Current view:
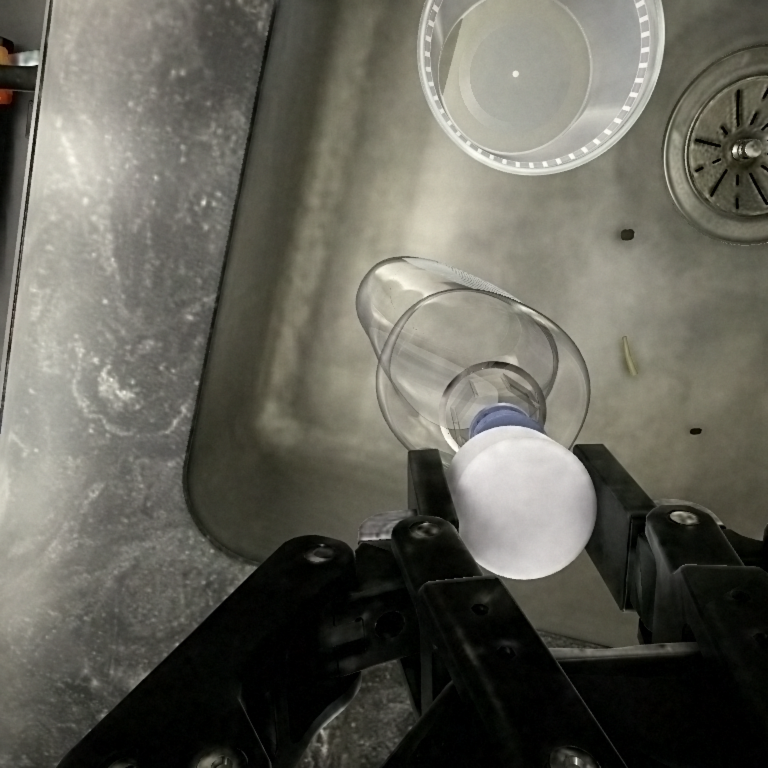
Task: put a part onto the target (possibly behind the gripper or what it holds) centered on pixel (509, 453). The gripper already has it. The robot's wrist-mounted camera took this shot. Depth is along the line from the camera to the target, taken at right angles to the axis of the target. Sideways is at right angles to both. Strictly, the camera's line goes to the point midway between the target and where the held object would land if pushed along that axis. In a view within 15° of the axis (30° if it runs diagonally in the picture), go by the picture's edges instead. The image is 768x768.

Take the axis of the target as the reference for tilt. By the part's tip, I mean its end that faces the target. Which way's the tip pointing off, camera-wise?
Away from the camera.
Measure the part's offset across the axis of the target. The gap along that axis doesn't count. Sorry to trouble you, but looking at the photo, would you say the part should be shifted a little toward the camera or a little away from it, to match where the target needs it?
toward
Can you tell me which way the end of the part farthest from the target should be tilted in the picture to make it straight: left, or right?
Left
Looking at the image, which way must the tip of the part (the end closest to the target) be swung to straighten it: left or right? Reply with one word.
right
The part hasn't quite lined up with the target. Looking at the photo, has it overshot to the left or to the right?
It has overshot to the left.
